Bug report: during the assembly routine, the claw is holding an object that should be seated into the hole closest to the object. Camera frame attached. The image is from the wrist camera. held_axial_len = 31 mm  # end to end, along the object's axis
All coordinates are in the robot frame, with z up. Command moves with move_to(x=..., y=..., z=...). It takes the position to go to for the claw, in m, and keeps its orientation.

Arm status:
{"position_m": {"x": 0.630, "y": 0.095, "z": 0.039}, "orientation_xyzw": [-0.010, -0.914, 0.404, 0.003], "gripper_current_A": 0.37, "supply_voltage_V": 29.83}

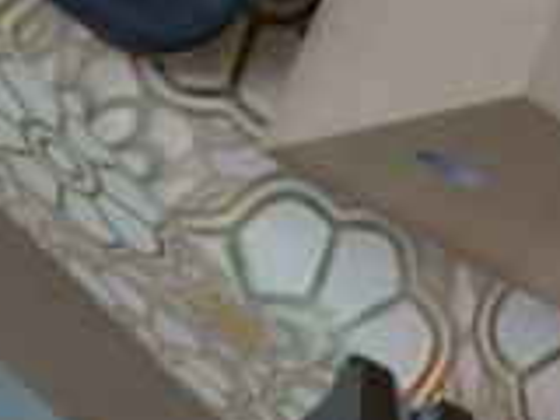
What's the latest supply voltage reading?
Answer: 29.83 V
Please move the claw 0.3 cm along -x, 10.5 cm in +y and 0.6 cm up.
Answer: move_to(x=0.627, y=0.200, z=0.045)
